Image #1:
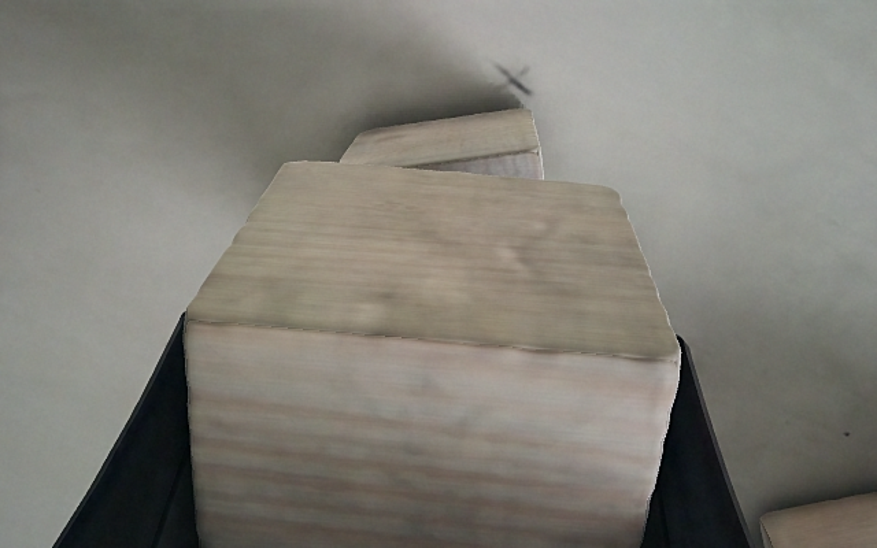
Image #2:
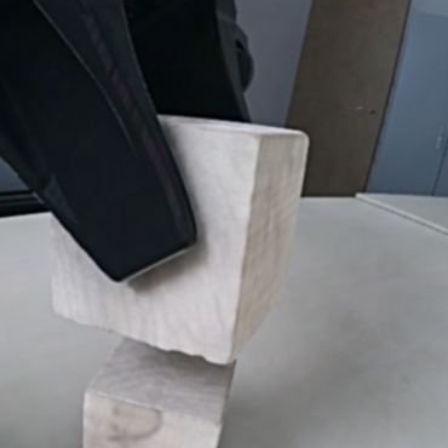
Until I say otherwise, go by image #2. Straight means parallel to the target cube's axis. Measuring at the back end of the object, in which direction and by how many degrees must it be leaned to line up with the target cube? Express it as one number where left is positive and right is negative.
-5°
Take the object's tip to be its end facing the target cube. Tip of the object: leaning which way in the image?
Right
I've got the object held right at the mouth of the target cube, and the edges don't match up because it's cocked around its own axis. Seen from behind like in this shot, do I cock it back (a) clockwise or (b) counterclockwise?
b
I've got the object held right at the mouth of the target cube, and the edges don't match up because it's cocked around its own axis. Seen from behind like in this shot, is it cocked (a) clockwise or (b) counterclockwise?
a
